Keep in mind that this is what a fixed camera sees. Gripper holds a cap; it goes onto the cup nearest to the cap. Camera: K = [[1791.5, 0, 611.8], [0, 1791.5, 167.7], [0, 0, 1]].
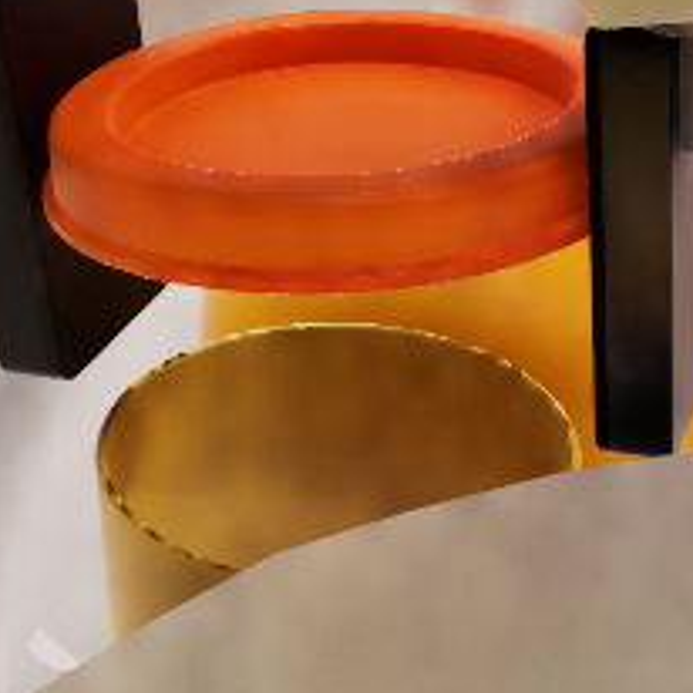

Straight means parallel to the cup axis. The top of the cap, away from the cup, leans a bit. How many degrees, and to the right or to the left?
5.9° to the left
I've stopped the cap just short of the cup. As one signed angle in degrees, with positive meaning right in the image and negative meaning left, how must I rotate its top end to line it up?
5.9°
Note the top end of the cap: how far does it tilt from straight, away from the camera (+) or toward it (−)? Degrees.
3.6°
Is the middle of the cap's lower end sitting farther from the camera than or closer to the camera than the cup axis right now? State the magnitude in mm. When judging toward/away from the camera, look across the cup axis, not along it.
0.8 mm closer
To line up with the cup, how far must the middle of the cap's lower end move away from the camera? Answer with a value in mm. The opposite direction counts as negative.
+0.8
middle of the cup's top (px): (343, 438)
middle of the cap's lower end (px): (353, 172)
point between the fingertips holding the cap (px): (367, 387)
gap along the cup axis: 28.1 mm
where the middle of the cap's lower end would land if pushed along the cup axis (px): (348, 442)
